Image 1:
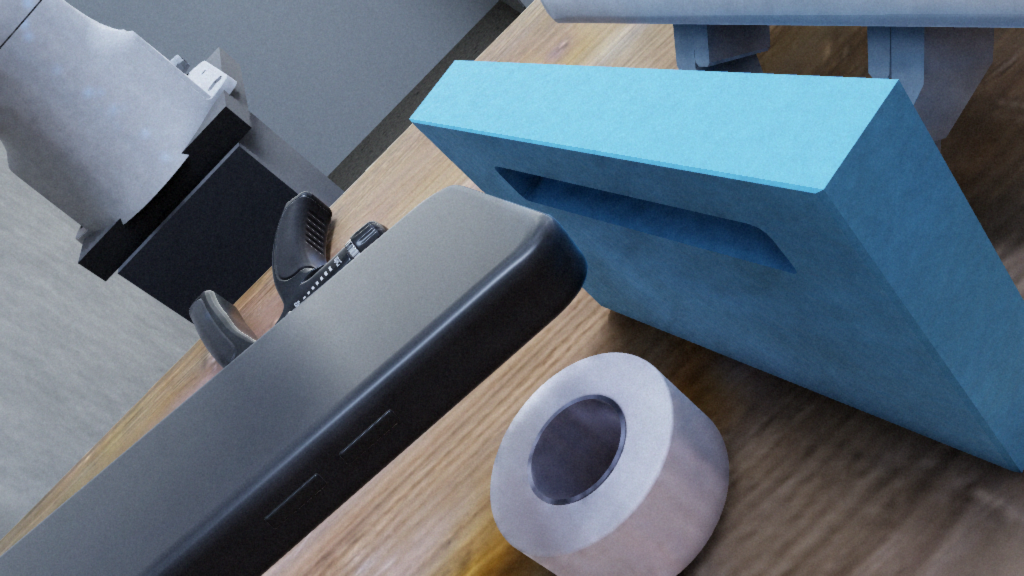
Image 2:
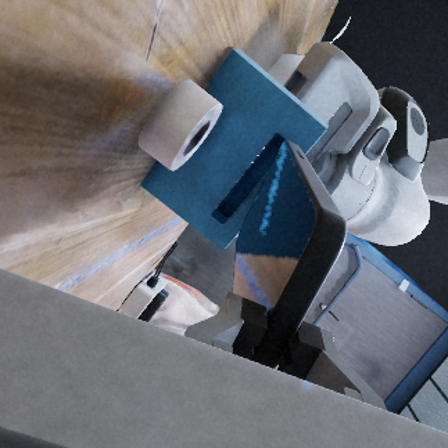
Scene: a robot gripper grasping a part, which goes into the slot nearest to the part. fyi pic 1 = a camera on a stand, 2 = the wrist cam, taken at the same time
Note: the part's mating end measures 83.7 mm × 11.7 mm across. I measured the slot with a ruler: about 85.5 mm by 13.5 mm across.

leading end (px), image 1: (513, 214)
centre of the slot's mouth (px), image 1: (618, 210)
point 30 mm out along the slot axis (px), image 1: (532, 330)
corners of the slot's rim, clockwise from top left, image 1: (490, 164), (762, 227), (800, 275), (525, 199)
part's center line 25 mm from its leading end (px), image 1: (416, 298)
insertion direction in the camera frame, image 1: [0.58, -0.80, 0.15]
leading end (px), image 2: (266, 192)
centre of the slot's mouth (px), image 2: (248, 181)
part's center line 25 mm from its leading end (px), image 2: (267, 203)
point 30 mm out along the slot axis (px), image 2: (238, 193)
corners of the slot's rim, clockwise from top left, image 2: (276, 131), (291, 143), (223, 225), (210, 214)
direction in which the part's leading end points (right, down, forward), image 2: [-0.06, -0.32, 0.94]
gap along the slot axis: 14.0 mm
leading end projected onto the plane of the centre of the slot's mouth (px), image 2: (269, 187)
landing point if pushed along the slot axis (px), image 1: (555, 159)
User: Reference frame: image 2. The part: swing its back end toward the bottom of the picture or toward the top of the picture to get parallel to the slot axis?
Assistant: down
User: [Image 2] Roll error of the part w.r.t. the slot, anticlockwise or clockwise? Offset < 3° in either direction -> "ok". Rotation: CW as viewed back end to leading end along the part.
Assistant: anticlockwise
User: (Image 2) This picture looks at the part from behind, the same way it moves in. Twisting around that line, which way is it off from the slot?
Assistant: Counterclockwise.
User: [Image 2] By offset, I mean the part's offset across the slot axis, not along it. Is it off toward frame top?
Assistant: No
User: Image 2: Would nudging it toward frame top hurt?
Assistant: No
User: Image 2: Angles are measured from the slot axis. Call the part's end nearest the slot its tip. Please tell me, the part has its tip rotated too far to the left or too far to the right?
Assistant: Too far to the left.
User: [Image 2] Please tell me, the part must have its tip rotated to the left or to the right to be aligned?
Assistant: To the right.
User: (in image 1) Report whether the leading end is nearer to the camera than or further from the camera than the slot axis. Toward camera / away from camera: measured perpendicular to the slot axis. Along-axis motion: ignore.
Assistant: nearer
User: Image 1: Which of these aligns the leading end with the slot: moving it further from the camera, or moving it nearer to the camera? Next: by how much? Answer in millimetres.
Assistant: 2.7 mm further
